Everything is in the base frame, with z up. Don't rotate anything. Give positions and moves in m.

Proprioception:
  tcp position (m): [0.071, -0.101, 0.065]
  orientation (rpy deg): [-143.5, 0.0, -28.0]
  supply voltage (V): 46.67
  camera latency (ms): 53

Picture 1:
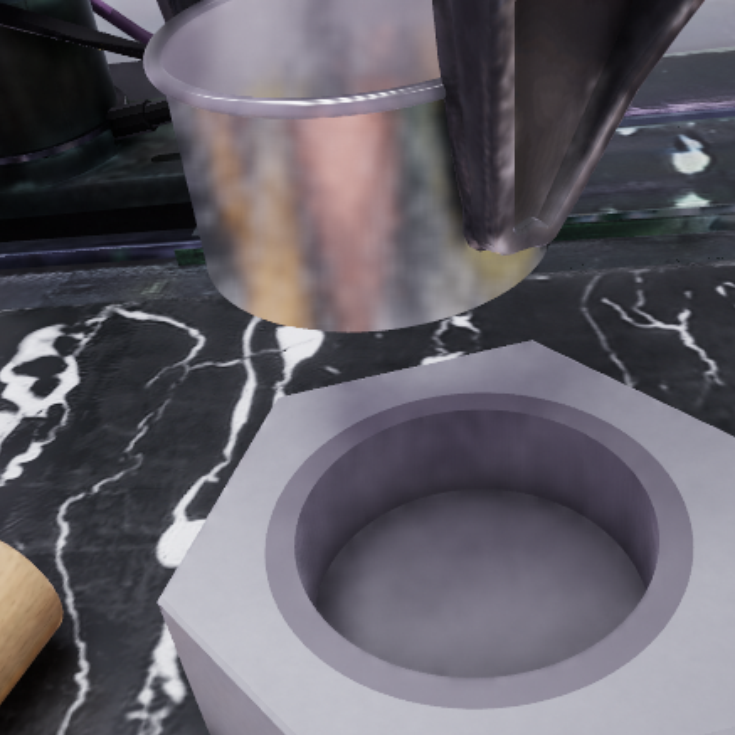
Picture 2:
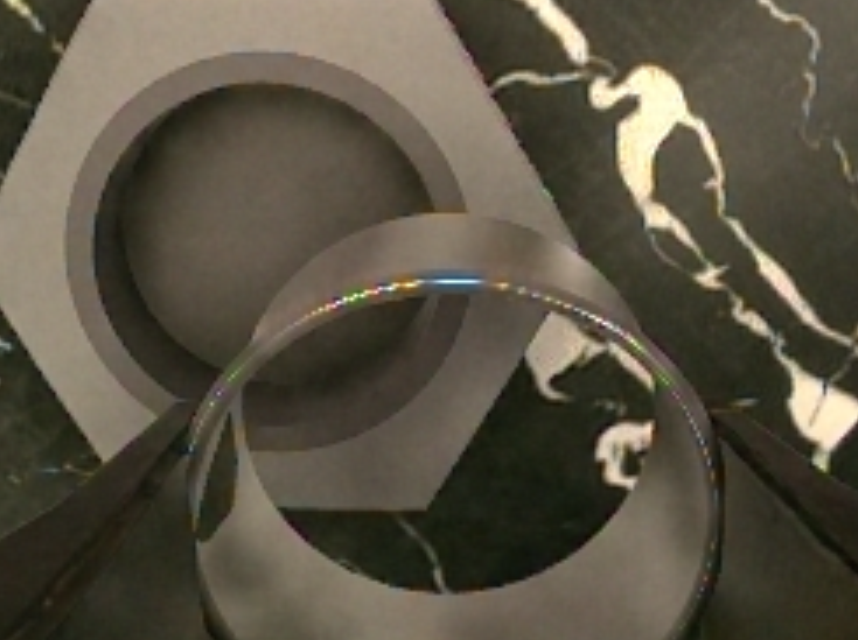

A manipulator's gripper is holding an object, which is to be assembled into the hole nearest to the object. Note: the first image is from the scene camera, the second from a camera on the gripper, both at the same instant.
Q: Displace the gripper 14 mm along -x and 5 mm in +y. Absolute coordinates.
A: [0.057, -0.096, 0.065]
